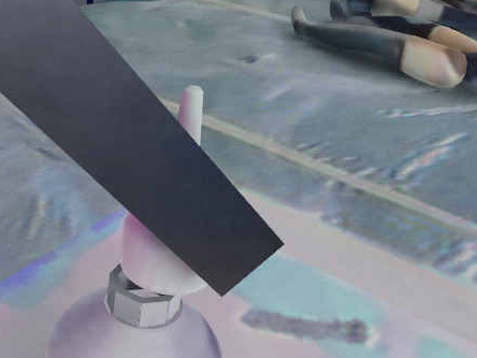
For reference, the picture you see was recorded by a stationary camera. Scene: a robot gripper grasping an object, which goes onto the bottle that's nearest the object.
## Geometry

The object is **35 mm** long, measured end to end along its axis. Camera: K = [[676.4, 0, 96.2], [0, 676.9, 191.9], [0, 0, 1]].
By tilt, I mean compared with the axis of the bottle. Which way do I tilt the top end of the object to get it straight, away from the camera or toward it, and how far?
Away from the camera, 6 degrees

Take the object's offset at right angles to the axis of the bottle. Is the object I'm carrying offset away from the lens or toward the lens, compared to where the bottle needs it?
It's offset away from the lens.

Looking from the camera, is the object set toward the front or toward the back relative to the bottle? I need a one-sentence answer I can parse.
It is set toward the back.

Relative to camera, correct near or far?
Near

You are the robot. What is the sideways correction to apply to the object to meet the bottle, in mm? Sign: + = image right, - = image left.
-3.3 mm

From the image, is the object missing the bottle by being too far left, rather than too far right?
No
